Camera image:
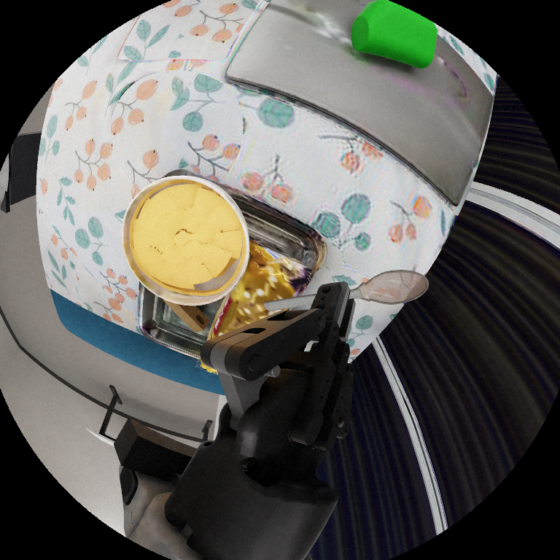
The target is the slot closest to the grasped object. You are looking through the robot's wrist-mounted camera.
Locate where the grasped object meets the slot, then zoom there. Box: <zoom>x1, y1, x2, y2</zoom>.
<zoom>170, 230, 340, 400</zoom>
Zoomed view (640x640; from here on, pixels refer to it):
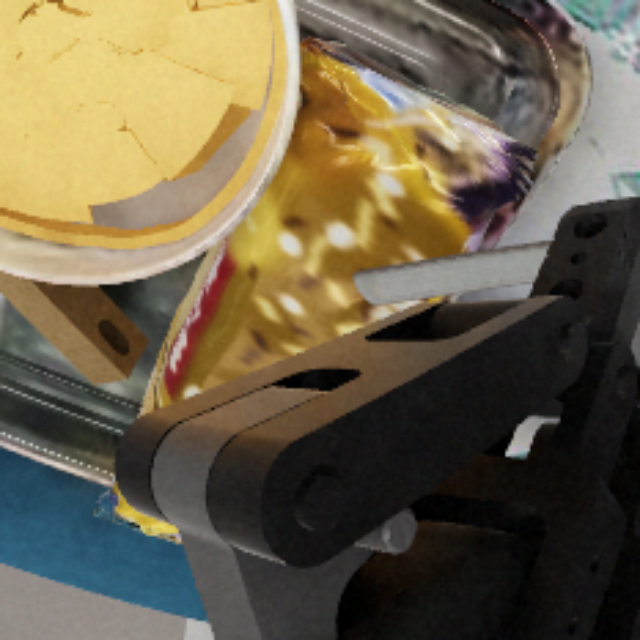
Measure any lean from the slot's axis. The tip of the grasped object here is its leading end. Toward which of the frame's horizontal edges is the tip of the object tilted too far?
Toward the top edge
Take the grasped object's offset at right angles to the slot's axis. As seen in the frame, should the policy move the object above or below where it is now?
Above
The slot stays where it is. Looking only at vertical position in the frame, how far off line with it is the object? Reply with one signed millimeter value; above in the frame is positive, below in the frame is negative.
-2.3 mm
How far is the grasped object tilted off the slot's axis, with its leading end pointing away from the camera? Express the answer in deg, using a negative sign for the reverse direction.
6.8
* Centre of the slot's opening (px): (114, 337)
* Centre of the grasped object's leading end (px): (361, 289)
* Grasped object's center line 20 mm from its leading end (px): (427, 281)
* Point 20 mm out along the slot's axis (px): (153, 328)
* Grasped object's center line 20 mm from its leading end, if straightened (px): (431, 272)
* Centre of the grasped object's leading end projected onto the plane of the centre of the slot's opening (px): (117, 344)
